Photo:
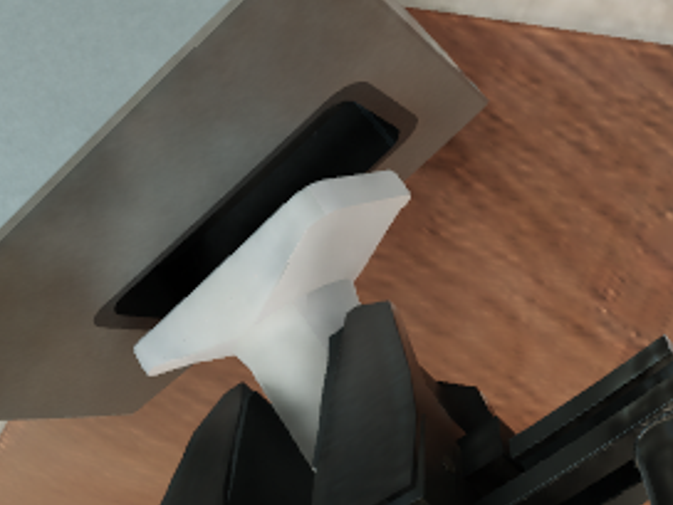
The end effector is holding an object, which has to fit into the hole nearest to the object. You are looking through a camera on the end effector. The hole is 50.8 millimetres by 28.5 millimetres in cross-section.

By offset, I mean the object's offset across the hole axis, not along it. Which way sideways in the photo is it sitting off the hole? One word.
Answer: left
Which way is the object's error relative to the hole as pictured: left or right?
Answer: Left
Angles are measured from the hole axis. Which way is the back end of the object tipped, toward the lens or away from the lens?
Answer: Away from the lens
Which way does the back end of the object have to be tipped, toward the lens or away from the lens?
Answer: Toward the lens
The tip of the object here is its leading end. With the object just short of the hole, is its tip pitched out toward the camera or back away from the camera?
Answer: Out toward the camera
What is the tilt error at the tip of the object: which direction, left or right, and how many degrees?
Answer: Right, 3°
